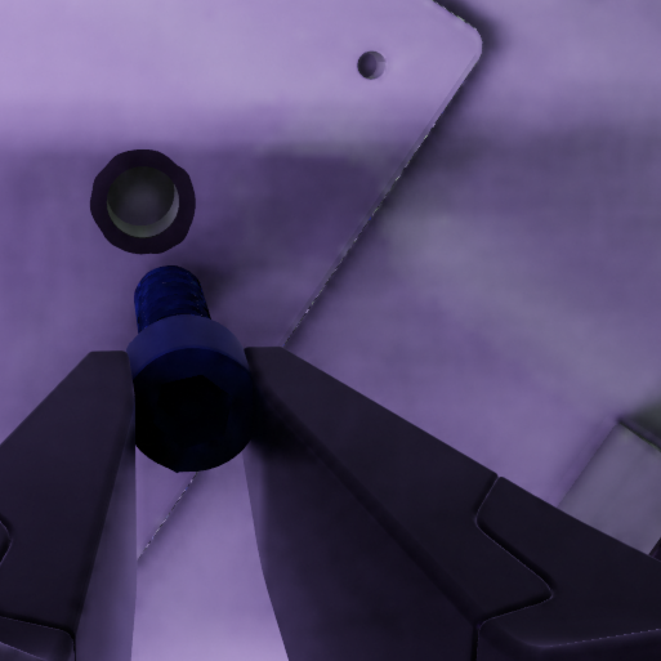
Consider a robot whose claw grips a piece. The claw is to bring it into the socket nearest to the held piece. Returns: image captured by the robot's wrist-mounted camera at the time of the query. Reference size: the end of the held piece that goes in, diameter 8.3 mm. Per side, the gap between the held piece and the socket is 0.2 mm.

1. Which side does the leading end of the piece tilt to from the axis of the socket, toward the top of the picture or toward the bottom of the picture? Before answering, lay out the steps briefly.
Leading end at [168, 296]
20 mm back along its center line: [184, 371]
If it were straight, that would be at [179, 341]
The difference has a component of 30.9 px toward the bottom of the picture
At about 9.77 px/mm, that's 30.9 / 9.77 = 3.2 mm
Its rear end leans asin(3.2 / 20) = 9° that way, so its leading end points toward the top of the picture
So: Up
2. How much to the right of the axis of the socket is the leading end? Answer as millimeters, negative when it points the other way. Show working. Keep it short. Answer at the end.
Leading end at [168, 296], socket at [143, 202]
Gap along the axis ≈ 1.8 mm
Pushed straight in, it lands at [167, 293]
Its miss has a component of 24.7 px to the right
Scale that way ≈ 8.25 px/mm
Offset = 24.7 / 8.25 = 3.0 mm
So: +3.0
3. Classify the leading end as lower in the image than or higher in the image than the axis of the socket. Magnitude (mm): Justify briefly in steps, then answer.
Leading end at [168, 296], socket at [143, 202]
Gap along the axis ≈ 1.8 mm
Pushed straight in, it lands at [167, 293]
Its miss has a component of 90.3 px toward the bottom of the picture
Scale that way ≈ 8.17 px/mm
Offset = 90.3 / 8.17 = 11.1 mm
So: Lower, 11.1 mm
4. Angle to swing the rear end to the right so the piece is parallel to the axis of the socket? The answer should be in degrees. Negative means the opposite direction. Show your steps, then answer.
Leading end at [168, 296]
20 mm back along its center line: [184, 371]
If it were straight, that would be at [179, 341]
The difference has a component of 4.7 px to the right
At about 9.93 px/mm, that's 4.7 / 9.93 = 0.5 mm
Its rear end leans asin(0.5 / 20) = 1° that way, so its leading end points to the left
So: -1
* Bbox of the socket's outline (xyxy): [106, 166, 179, 238]
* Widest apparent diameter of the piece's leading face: 69 px
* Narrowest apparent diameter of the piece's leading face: 64 px
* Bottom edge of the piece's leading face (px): [167, 328]
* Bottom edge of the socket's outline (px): [142, 238]
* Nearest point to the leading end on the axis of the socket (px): [143, 204]
